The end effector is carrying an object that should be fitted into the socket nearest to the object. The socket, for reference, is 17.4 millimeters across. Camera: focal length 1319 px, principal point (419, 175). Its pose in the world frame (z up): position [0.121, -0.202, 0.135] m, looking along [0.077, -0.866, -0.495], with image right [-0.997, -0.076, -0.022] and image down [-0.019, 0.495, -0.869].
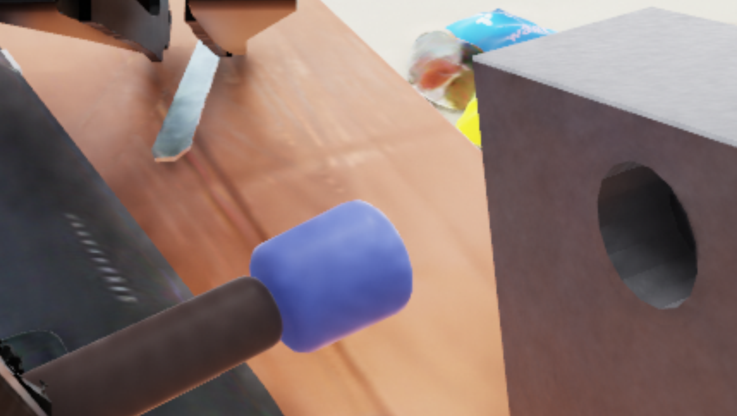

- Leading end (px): (390, 248)
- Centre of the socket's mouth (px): (645, 235)
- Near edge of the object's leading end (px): (410, 239)
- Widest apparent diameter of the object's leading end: 117 px
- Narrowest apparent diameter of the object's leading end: 41 px
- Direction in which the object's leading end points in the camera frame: [0.84, -0.38, 0.39]
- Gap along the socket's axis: 28.9 mm
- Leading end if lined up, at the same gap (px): (428, 316)
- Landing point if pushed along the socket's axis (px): (605, 174)
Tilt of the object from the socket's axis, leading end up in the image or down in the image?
Up
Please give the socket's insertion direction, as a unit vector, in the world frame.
[-0.81, -0.58, 0.00]
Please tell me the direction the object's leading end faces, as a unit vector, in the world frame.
[-0.80, -0.59, 0.12]
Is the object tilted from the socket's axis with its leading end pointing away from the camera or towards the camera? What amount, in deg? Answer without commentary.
3.5° towards
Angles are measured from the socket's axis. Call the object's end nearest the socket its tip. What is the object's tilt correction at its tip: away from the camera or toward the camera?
The tip needs 3.5° away from the camera.
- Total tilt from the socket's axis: 7.0°
